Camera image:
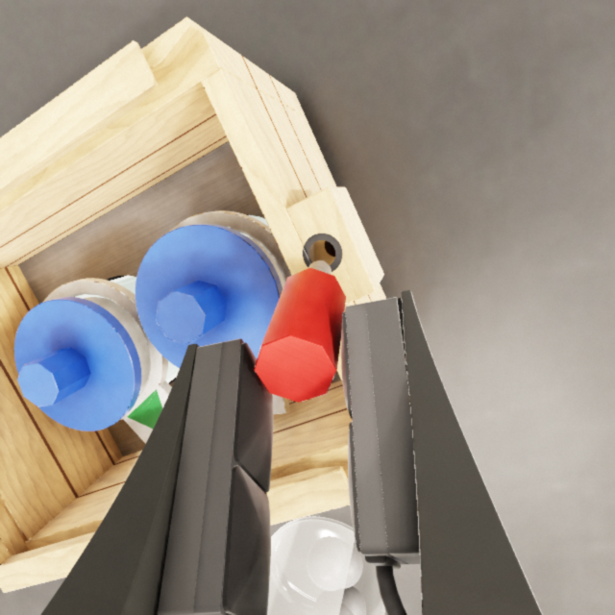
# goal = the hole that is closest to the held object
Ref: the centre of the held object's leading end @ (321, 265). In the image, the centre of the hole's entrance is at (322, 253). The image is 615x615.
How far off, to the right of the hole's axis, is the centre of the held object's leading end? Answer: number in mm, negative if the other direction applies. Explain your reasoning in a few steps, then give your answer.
Leading end at (321, 265), hole at (322, 253)
Gap along the axis ≈ 2.7 mm
Pushed straight in, it lands at (323, 263)
Its miss has a component of 1.4 px to the right
Scale that way ≈ 3.65 px/mm
Offset = 1.4 / 3.65 = 0.4 mm
So: 0.4
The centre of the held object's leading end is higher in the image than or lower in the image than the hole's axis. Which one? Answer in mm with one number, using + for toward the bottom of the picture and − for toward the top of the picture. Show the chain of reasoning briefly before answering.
Leading end at (321, 265), hole at (322, 253)
Gap along the axis ≈ 2.7 mm
Pushed straight in, it lands at (323, 263)
Its miss has a component of 9.7 px toward the bottom of the picture
Scale that way ≈ 3.71 px/mm
Offset = 9.7 / 3.71 = 2.6 mm
So: 2.6
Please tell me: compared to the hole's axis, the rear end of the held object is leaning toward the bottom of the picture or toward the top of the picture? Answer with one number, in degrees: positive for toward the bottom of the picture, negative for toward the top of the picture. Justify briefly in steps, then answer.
Leading end at (321, 265)
30 mm back along its center line: (306, 324)
If it were straight, that would be at (289, 288)
The difference has a component of 36.2 px toward the bottom of the picture
At about 4.72 px/mm, that's 36.2 / 4.72 = 7.7 mm
Its rear end leans asin(7.7 / 30) = 15° that way, so its leading end points toward the top of the picture
So: 15
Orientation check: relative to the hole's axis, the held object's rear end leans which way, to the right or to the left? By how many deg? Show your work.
Leading end at (321, 265)
30 mm back along its center line: (306, 324)
If it were straight, that would be at (289, 288)
The difference has a component of 15.4 px to the right
At about 4.71 px/mm, that's 15.4 / 4.71 = 3.3 mm
Its rear end leans asin(3.3 / 30) = 6° that way, so its leading end points to the left
So: Right, 6°
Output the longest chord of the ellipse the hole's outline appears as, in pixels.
27 px
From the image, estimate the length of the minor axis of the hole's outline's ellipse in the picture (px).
26 px
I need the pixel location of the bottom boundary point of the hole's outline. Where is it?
(322, 267)
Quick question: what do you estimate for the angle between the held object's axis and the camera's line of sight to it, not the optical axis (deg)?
25°
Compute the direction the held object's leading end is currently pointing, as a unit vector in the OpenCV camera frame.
[0.13, -0.49, 0.86]
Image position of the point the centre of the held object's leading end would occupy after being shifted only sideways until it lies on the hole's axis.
(320, 255)
